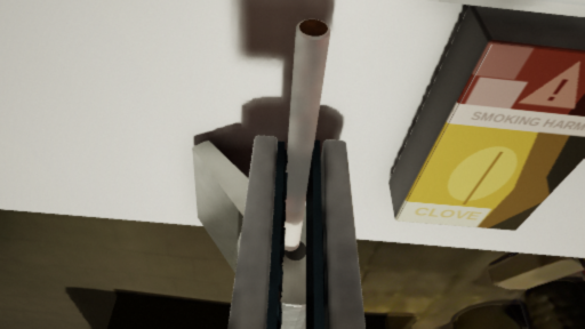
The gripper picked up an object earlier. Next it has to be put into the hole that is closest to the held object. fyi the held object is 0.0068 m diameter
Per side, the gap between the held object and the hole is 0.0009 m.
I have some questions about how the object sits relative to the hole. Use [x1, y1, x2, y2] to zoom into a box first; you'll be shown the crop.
[210, 170, 330, 290]
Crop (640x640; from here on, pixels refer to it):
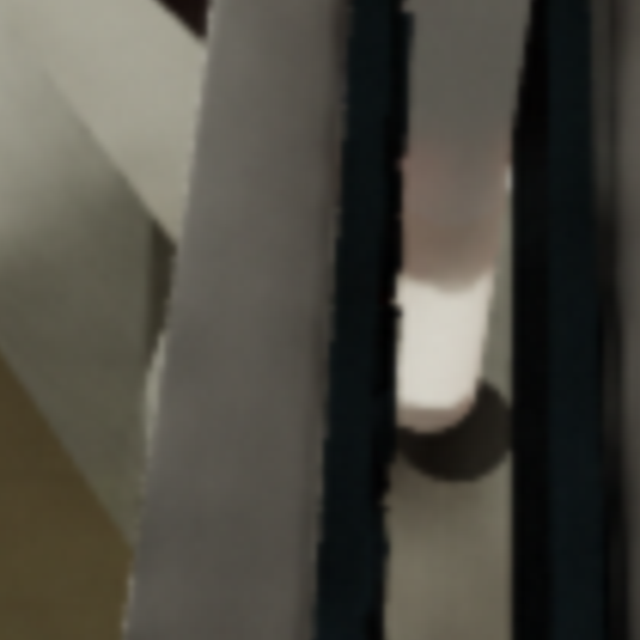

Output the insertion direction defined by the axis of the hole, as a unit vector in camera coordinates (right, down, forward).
[-0.13, 0.66, 0.74]

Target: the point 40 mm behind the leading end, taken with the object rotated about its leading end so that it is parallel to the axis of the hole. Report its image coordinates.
(516, 5)

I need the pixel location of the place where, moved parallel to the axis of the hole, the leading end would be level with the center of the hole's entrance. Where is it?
(419, 414)

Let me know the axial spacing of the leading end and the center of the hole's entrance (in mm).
3 mm

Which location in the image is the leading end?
(425, 388)

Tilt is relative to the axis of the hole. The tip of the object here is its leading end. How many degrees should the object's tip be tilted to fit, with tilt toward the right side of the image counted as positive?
-3°

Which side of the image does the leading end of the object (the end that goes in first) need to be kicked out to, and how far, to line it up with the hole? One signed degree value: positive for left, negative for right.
3°

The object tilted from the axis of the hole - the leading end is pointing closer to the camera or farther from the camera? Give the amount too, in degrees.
Farther, 4 degrees

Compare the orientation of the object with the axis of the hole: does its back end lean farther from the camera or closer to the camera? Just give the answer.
Closer

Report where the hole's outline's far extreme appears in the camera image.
(464, 371)

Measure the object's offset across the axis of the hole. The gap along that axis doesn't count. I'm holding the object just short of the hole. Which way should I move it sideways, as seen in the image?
Right.

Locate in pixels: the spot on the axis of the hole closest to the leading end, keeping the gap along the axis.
(458, 398)

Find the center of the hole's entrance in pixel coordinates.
(451, 424)
